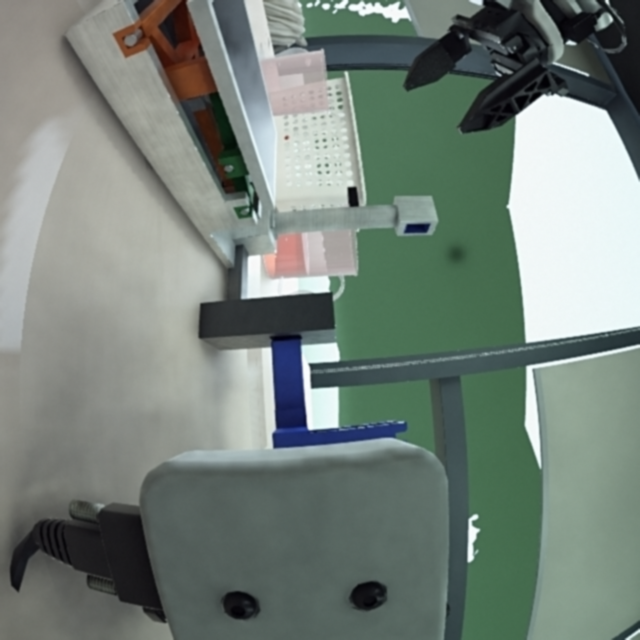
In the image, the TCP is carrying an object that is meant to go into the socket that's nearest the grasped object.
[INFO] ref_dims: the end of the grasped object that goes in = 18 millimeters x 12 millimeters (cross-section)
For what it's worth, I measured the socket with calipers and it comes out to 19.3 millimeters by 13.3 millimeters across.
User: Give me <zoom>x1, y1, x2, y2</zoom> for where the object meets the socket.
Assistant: <zoom>200, 300, 350, 450</zoom>
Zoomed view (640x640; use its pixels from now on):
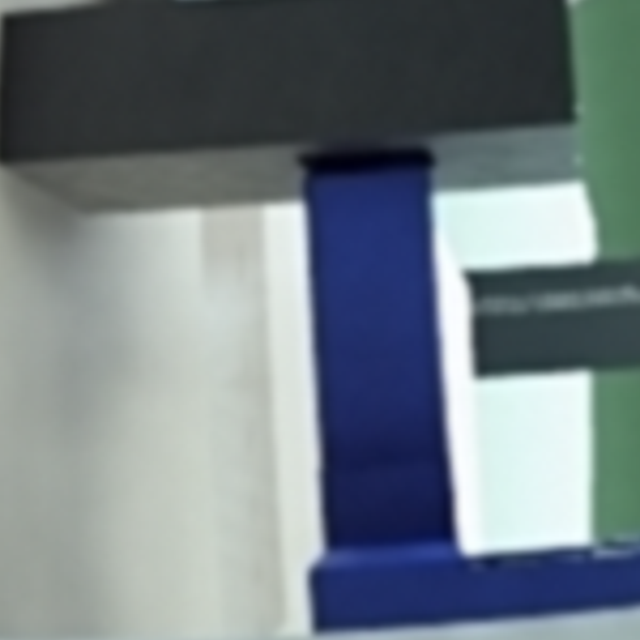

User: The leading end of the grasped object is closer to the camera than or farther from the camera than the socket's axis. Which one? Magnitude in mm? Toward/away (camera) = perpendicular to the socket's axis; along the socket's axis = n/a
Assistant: Hard to tell from this view: probably between 5 mm closer and 6 mm farther. I'd look again from closer, or from another side.

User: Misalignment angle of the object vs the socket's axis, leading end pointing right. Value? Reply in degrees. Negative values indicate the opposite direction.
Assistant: -1
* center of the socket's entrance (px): (367,162)
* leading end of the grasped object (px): (367,175)
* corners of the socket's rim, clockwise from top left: (291,155), (428,146), (438,168), (310,176)
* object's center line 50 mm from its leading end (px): (391,527)
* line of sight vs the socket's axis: 76°
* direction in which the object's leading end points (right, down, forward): [-0.08, -0.96, 0.26]
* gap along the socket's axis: 2 mm
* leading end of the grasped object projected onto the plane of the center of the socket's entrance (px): (367,162)
